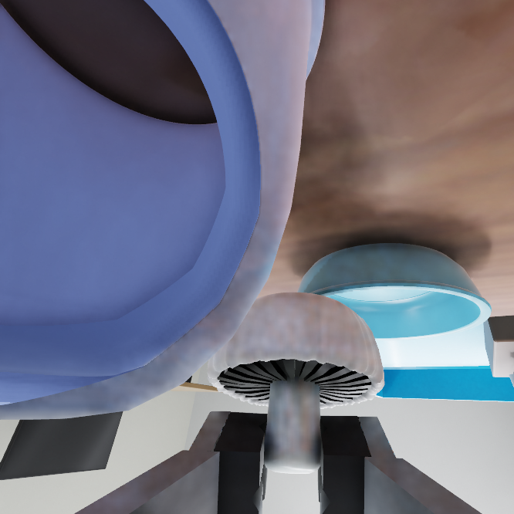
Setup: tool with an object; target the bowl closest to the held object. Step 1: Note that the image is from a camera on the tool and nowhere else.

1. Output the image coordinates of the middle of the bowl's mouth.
(382, 320)
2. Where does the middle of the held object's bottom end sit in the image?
(297, 319)
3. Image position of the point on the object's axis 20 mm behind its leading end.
(294, 392)
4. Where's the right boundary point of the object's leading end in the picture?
(357, 318)
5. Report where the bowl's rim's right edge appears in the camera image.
(476, 321)
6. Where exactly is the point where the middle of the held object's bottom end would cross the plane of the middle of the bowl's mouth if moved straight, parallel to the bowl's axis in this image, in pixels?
(298, 293)
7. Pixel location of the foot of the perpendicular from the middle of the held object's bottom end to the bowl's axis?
(385, 342)
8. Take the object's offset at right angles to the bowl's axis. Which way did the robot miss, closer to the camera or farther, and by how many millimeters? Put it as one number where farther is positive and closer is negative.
-30.1 mm
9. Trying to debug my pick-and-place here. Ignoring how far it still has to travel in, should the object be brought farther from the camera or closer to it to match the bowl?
Farther
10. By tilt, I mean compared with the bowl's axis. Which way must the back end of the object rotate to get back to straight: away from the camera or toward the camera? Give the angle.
Away from the camera, 11°
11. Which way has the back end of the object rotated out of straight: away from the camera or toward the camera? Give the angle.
Toward the camera, 11°
